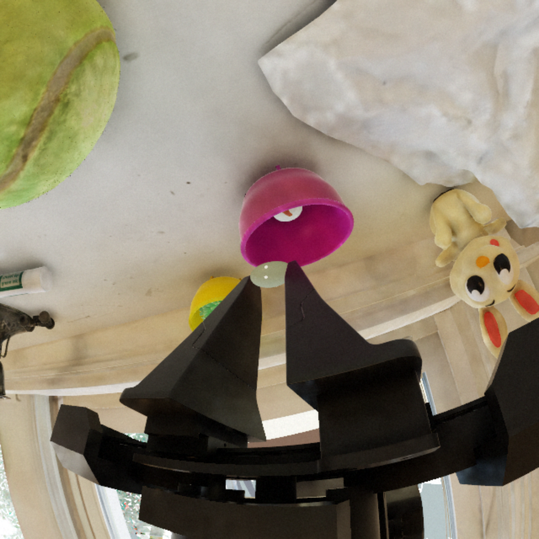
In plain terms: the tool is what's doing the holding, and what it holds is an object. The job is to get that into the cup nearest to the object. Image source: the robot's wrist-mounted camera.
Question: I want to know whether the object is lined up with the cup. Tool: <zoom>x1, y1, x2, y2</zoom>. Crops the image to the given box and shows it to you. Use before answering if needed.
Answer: <zoom>70, 70, 390, 390</zoom>
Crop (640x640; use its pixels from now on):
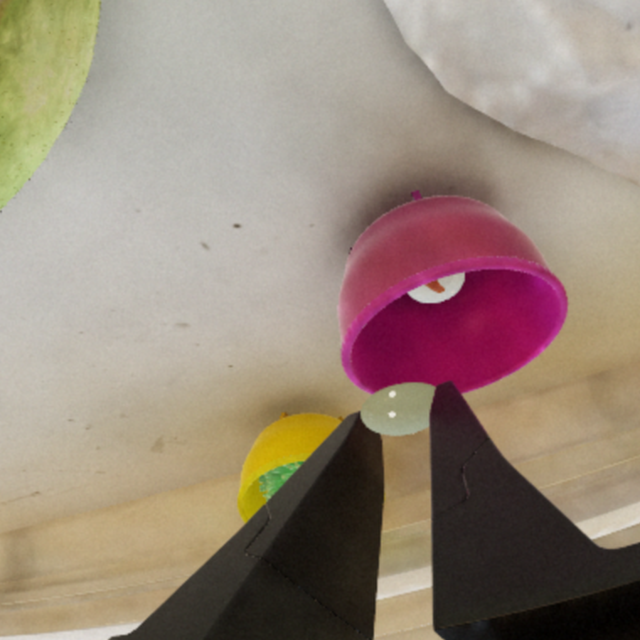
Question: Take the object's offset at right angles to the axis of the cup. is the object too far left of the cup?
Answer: yes
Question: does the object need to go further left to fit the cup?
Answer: no
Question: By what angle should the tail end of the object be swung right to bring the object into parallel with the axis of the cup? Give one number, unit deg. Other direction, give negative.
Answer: 3
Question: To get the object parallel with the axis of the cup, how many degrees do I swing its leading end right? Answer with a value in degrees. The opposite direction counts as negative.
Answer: -3
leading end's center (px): (401, 397)
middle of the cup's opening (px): (459, 343)
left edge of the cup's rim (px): (354, 375)
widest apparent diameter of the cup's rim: 218 px
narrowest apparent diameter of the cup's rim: 113 px
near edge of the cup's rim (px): (446, 277)
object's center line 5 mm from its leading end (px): (405, 417)
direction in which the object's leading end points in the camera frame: [-0.17, -0.89, 0.41]
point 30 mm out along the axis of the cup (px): (495, 453)
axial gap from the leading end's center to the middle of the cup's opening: 11.1 mm
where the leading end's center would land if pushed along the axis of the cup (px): (391, 358)
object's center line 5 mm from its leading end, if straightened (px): (406, 416)
